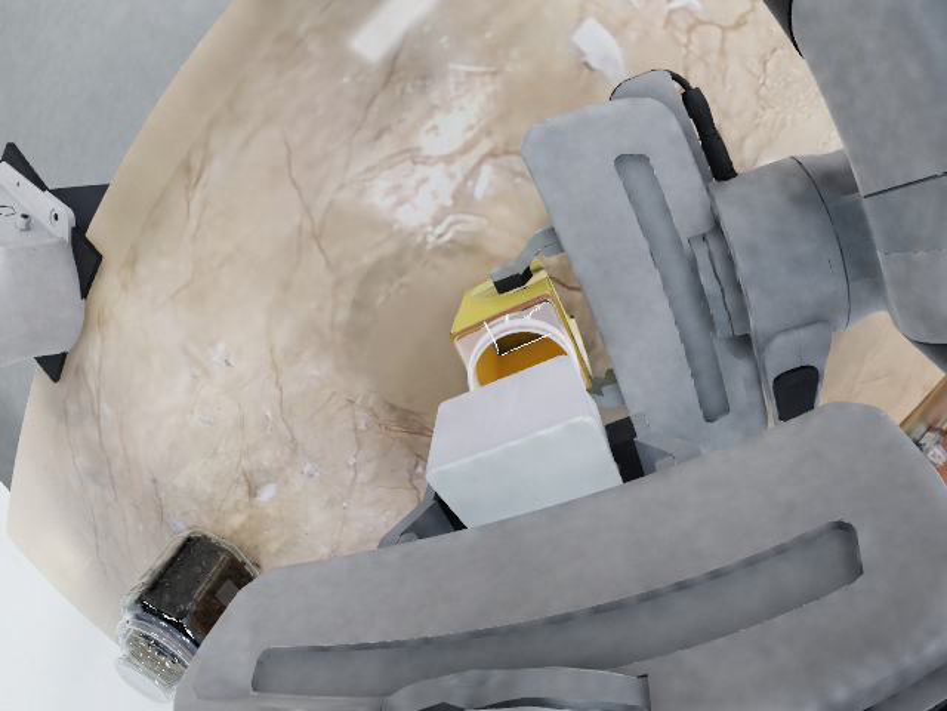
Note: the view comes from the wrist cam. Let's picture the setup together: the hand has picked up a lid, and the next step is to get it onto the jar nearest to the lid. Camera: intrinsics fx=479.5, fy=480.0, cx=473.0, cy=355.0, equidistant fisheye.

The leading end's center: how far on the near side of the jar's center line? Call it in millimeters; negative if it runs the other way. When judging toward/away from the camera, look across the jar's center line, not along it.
-4.6
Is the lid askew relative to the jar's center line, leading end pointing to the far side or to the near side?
near side
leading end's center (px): (528, 428)
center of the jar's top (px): (524, 381)
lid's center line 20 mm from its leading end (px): (533, 467)
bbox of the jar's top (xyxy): [469, 329, 578, 430]
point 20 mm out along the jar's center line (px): (526, 401)
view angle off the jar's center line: 22°
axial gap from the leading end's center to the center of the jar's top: 34.3 mm
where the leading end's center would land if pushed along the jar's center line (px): (524, 391)
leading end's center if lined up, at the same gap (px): (527, 417)
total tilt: 15°
